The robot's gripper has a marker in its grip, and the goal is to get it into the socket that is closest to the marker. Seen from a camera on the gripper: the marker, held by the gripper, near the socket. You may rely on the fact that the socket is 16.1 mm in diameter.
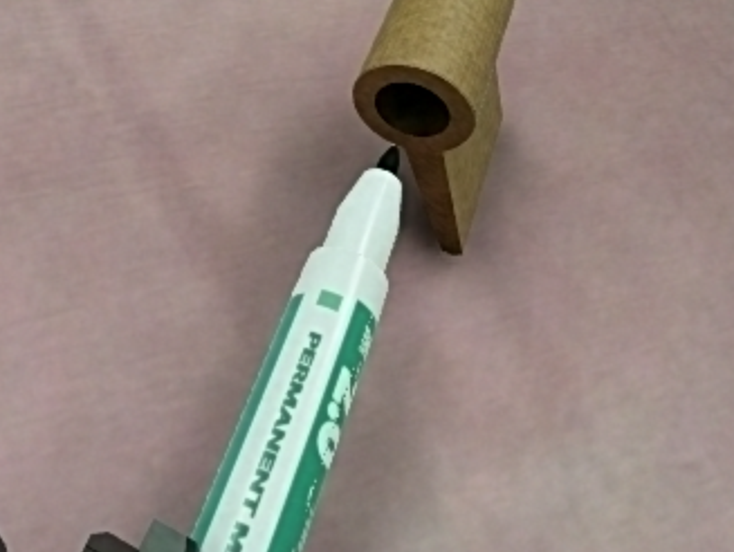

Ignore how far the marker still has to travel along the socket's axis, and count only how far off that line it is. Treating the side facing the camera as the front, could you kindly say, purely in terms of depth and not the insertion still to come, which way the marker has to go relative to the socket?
Toward the front
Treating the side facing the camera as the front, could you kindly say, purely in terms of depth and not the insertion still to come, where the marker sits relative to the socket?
Behind it
